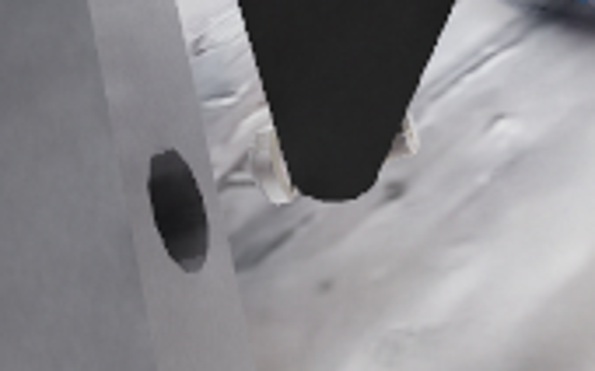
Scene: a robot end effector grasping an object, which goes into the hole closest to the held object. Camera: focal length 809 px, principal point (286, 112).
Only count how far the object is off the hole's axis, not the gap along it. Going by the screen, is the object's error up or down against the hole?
The error is up on the screen.

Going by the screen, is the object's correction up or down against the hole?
The correction is down on the screen.
